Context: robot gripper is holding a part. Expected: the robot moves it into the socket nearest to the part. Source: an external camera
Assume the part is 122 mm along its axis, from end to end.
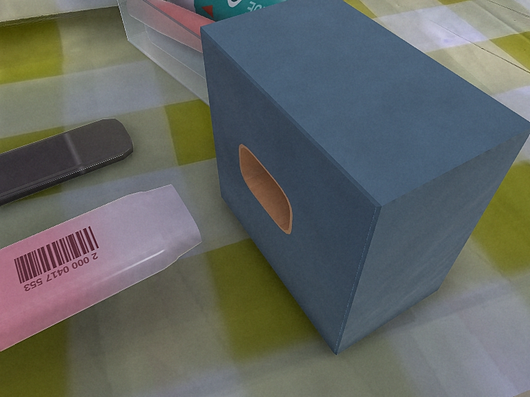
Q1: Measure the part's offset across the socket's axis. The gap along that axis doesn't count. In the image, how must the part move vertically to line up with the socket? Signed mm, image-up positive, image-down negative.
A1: -3.3 mm
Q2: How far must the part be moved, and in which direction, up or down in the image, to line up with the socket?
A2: 3.3 mm down
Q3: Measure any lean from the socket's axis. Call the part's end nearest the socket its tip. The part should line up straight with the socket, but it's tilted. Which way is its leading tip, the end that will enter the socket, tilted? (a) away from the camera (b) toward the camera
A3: b
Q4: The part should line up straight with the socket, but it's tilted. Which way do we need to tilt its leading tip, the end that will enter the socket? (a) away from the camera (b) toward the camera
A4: a
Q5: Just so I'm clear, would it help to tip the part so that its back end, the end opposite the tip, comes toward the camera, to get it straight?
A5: Yes
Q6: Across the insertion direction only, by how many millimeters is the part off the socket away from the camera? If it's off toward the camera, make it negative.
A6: -5.0 mm
